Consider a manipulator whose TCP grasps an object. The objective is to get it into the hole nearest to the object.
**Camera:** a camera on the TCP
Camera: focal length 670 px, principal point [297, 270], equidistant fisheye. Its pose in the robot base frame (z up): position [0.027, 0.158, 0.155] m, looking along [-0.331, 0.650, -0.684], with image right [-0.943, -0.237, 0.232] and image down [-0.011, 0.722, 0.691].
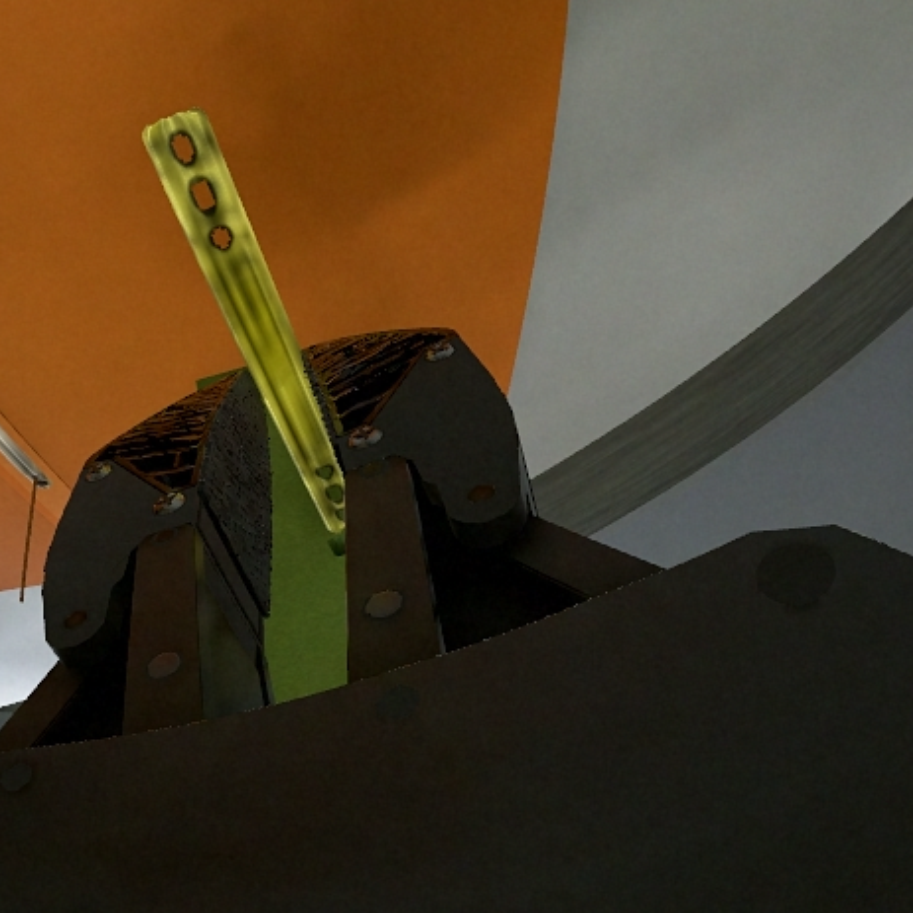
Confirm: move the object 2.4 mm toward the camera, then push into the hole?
No. Swing the object's rear end 6° right and 15° toward the camera, pivoting on its leading end. Then make that move, and push it straight in.
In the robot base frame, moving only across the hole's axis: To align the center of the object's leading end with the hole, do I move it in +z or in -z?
+z
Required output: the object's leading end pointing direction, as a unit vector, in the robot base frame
[-0.47, 0.84, 0.27]
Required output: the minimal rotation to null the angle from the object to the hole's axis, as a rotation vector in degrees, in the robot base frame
[-14, -6, -5]
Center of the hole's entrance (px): [357, 540]
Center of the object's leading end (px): [350, 527]
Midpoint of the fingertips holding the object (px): [282, 377]
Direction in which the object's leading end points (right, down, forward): [0.30, 0.80, 0.52]
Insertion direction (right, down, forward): [0.16, 0.67, 0.73]
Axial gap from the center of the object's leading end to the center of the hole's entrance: 7.4 mm
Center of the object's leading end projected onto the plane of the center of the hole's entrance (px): [352, 534]
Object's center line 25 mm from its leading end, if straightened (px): [342, 496]
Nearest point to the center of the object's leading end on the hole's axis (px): [355, 533]
